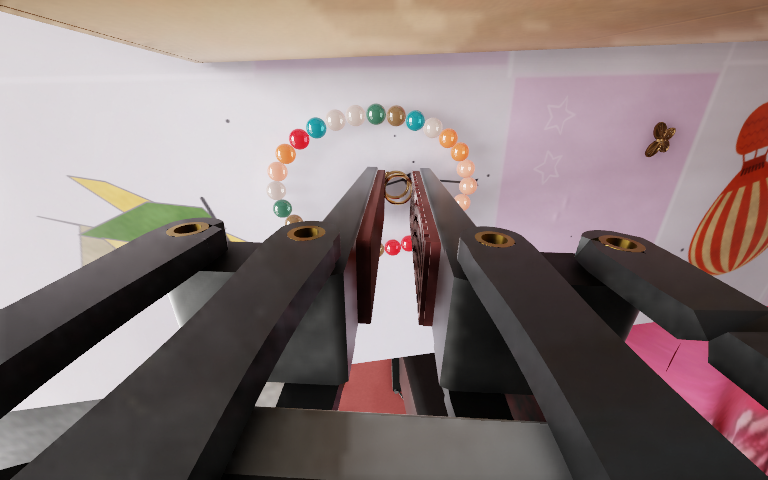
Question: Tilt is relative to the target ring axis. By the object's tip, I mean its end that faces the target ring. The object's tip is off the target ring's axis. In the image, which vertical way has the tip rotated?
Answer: Down
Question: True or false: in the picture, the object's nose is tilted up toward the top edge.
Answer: False
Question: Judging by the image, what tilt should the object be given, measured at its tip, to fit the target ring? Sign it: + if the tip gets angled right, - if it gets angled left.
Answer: -10°
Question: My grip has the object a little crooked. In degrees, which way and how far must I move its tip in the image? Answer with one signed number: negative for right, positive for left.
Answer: 10°
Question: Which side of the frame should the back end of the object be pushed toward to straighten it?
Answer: Right
